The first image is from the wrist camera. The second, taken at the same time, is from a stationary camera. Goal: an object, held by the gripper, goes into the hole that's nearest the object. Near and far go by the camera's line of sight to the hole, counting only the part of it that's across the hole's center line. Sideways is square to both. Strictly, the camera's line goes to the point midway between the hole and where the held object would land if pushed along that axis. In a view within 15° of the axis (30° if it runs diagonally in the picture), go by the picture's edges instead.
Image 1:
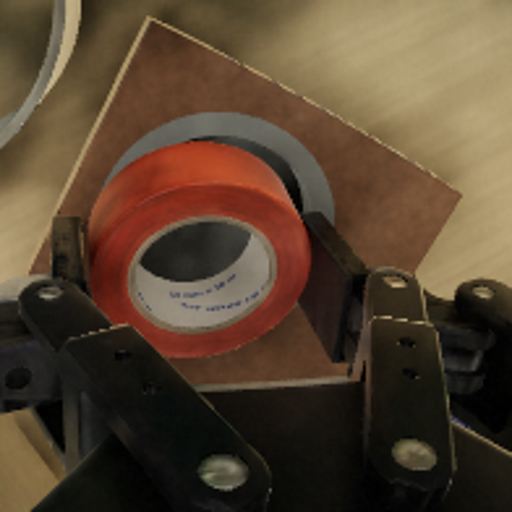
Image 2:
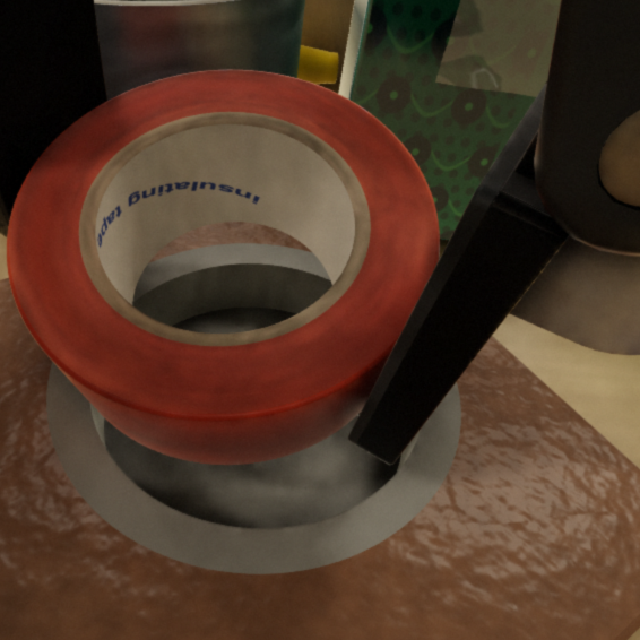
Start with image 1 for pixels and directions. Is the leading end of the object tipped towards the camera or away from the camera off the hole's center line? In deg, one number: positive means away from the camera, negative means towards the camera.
-14

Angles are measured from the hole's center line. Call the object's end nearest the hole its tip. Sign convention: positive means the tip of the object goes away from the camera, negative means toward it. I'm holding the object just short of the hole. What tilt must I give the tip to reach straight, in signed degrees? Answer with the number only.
14

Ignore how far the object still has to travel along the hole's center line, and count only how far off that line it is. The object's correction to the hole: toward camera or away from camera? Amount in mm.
Away from camera, 6.0 mm.

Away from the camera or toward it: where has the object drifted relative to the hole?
Toward it
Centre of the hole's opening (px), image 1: (216, 234)
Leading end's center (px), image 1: (191, 232)
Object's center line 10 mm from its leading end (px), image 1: (197, 256)
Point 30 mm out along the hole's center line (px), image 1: (233, 281)
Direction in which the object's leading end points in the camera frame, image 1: [-0.02, -0.61, 0.79]
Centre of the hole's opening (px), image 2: (261, 372)
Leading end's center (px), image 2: (234, 304)
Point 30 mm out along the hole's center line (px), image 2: (278, 209)
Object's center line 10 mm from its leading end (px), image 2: (230, 264)
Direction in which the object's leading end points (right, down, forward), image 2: [-0.02, 0.34, 0.94]
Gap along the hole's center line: 8.0 mm
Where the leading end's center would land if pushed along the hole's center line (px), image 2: (233, 338)
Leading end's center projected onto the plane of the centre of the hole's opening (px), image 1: (188, 221)
